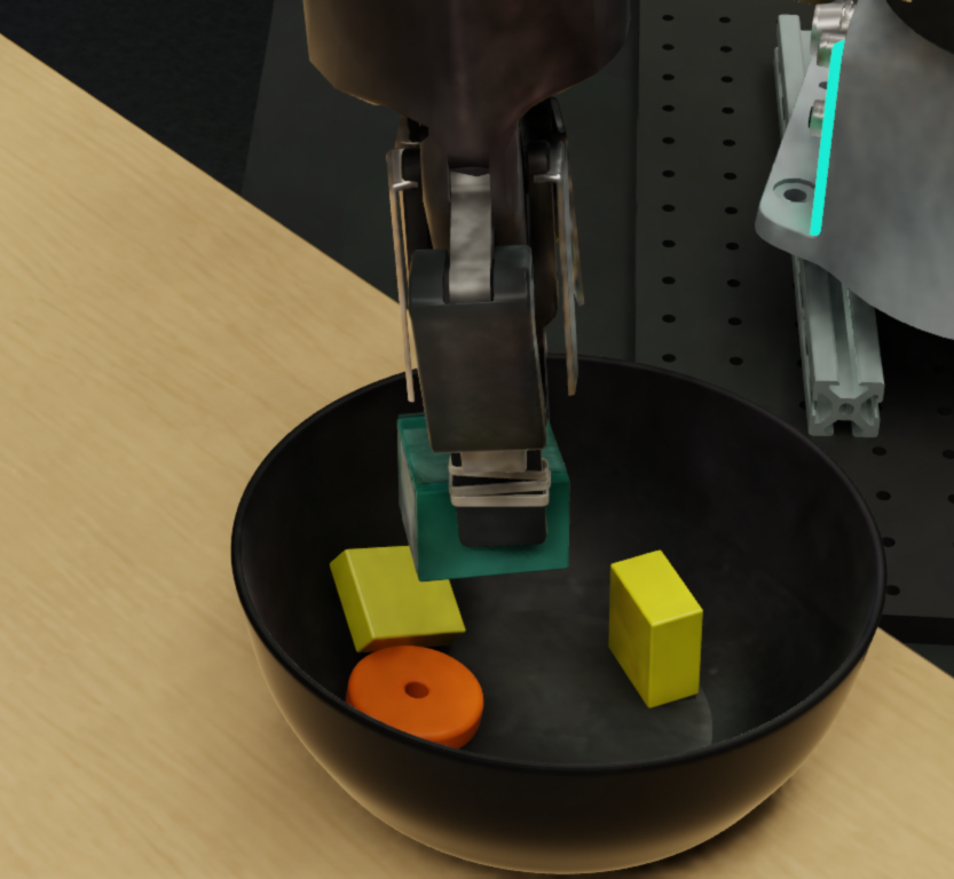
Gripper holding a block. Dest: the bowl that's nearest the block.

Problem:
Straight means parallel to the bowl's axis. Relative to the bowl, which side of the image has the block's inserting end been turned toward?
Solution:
Right
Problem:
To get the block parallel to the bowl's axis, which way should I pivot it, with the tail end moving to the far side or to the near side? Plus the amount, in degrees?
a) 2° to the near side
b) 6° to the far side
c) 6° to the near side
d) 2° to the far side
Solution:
c
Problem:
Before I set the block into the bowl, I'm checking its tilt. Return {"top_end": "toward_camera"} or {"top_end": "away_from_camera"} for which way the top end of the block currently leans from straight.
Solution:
{"top_end": "away_from_camera"}
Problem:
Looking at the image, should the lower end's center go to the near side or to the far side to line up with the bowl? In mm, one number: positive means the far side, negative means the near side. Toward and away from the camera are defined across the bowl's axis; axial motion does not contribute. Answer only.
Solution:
9.5
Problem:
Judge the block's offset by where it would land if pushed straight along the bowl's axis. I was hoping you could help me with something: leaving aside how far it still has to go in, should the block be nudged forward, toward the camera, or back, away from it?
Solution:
back
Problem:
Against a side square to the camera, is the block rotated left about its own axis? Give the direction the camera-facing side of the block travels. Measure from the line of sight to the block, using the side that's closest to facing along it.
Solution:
no
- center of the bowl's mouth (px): (557, 544)
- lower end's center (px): (481, 536)
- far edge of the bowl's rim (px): (564, 358)
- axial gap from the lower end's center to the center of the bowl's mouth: 9.2 mm
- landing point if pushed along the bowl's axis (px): (480, 563)
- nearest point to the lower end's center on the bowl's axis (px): (559, 517)
